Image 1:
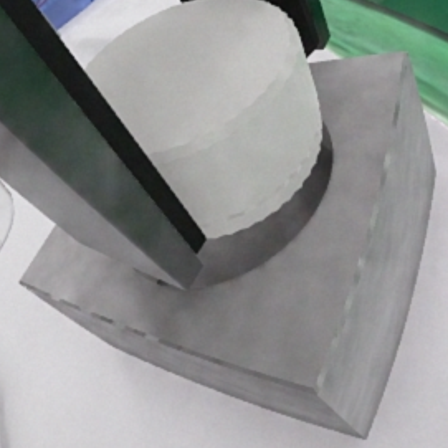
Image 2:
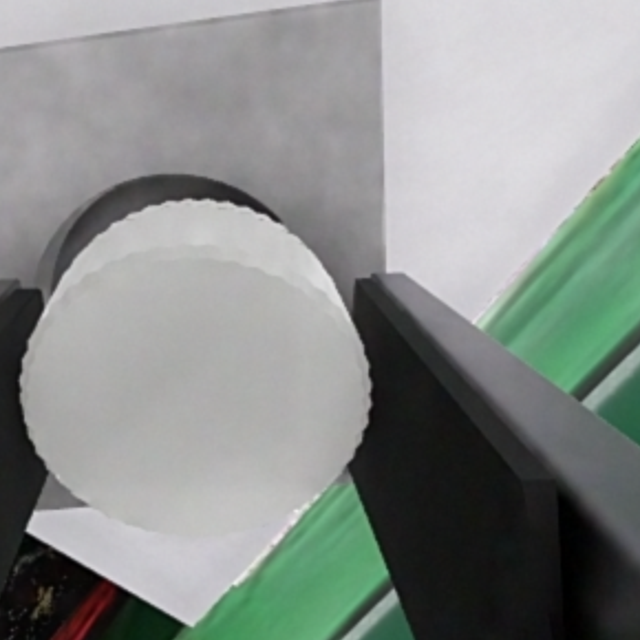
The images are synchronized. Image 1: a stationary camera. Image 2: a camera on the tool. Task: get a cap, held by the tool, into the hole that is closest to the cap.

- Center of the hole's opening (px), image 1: (217, 180)
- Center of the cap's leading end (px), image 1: (212, 145)
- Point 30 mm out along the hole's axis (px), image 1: (116, 49)
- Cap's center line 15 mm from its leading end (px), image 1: (178, 80)
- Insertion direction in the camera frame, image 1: [0.56, 0.64, 0.52]
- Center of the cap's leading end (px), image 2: (197, 336)
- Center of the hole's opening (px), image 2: (174, 324)
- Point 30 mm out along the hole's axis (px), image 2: (153, 414)
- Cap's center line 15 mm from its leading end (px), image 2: (195, 398)
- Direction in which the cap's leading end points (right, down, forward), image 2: [0.01, -0.46, 0.89]
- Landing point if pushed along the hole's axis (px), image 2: (198, 325)
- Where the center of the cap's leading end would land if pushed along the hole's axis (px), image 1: (227, 165)

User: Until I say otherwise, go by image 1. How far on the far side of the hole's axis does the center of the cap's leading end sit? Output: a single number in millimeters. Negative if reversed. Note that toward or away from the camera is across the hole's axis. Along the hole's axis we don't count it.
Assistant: 2

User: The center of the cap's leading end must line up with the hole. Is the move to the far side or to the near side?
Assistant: Near side

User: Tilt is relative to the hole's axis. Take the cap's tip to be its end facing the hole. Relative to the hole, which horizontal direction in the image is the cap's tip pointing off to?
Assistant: Left

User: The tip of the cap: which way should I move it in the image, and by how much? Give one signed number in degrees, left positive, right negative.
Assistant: -6°

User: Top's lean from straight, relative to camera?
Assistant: 8° toward the camera.

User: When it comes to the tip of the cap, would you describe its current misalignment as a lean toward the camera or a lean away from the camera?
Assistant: Away

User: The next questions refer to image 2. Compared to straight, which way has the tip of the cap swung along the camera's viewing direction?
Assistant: Toward the camera

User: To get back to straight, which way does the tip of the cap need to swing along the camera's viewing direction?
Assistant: Away from the camera

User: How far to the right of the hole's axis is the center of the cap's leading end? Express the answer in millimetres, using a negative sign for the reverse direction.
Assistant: 3

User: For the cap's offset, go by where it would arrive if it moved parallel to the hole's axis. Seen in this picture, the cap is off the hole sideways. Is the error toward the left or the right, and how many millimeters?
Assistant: Toward the right, 3 mm
